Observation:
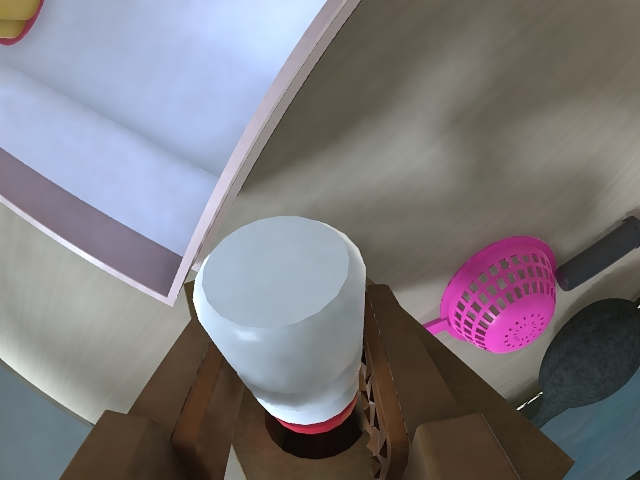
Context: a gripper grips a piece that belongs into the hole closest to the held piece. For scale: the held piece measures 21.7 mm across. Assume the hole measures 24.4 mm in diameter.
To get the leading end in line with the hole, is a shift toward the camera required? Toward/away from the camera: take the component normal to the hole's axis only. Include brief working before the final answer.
Leading end at (312, 391), hole at (315, 411)
Gap along the axis ≈ 4.5 mm
Pushed straight in, it lands at (314, 401)
Its miss has a component of 10.8 px away from the camera
Scale that way ≈ 3.52 px/mm
Offset = 10.8 / 3.52 = 3.1 mm
Answer: Yes
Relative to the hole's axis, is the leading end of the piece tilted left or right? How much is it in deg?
2 degrees right
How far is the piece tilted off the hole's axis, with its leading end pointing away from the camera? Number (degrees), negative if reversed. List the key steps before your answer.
If it were straight, the piece would be seen about 32° from end-on
It's seen about 21° from end-on
Its tail end leans 32 - 21 = 11° toward the camera, so its leading end points away from the camera
Answer: 11
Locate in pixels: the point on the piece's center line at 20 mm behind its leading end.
(300, 354)
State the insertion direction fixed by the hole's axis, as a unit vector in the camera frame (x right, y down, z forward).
[0.09, 0.85, 0.52]
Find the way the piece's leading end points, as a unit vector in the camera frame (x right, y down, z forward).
[0.09, 0.73, 0.68]
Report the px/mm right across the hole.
4.3
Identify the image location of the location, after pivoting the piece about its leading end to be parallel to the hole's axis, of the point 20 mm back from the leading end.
(300, 336)
